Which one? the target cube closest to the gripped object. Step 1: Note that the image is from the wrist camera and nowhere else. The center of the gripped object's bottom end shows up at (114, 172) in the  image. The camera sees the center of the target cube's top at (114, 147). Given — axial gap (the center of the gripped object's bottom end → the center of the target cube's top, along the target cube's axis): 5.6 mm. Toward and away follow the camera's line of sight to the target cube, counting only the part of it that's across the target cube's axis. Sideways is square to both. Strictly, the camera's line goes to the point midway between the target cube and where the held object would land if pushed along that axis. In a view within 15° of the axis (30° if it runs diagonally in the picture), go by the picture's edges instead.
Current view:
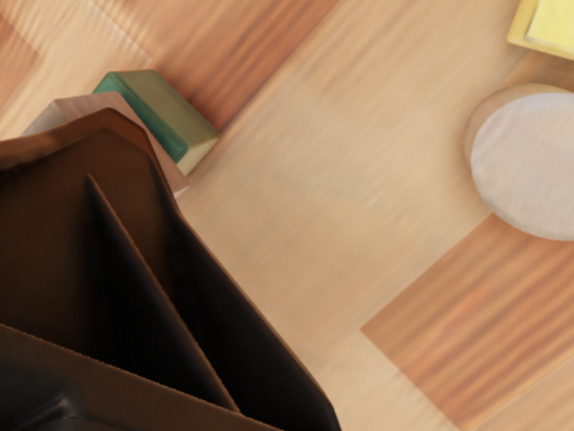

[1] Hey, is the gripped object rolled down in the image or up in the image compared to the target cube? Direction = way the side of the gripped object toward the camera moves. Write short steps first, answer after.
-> Across its leading end, its midline runs from (79, 127) to (150, 220)
Matched to the target cube, that would run from (76, 131) to (154, 216)
So it's rolled about 6° down in the image
=> down

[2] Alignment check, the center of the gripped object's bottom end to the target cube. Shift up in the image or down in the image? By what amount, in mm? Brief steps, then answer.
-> Leading end at (114, 172), target cube at (114, 147)
Gap along the axis ≈ 5.6 mm
Pushed straight on, it lands at (123, 168)
Its miss has a component of 23.0 px down in the image
Scale that way ≈ 3.9 px/mm
Offset = 23.0 / 3.9 = 5.9 mm
=> up, 5.9 mm

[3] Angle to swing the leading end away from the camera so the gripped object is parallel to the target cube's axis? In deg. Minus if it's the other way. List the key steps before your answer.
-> If it were straight, the gripped object would be seen about 29° from end-on
It's seen about 30° from end-on
Its tail end leans 30 - 29 = 1° away from the camera, so its leading end points toward the camera
=> +1

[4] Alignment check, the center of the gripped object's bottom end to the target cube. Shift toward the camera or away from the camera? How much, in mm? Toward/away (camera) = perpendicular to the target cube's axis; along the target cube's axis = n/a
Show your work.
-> Leading end at (114, 172), target cube at (114, 147)
Gap along the axis ≈ 5.6 mm
Pushed straight on, it lands at (123, 168)
Its miss has a component of 1.6 px toward the camera
Scale that way ≈ 3.39 px/mm
Offset = 1.6 / 3.39 = 0.5 mm
=> away, 0.5 mm

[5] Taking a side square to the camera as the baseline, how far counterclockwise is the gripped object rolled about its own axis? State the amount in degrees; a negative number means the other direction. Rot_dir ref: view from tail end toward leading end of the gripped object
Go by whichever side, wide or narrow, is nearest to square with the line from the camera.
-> +19

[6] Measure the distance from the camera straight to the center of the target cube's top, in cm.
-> 16.5 cm

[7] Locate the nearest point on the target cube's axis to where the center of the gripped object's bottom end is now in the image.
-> (104, 150)

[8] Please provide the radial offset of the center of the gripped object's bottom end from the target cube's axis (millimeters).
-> 5.9 mm
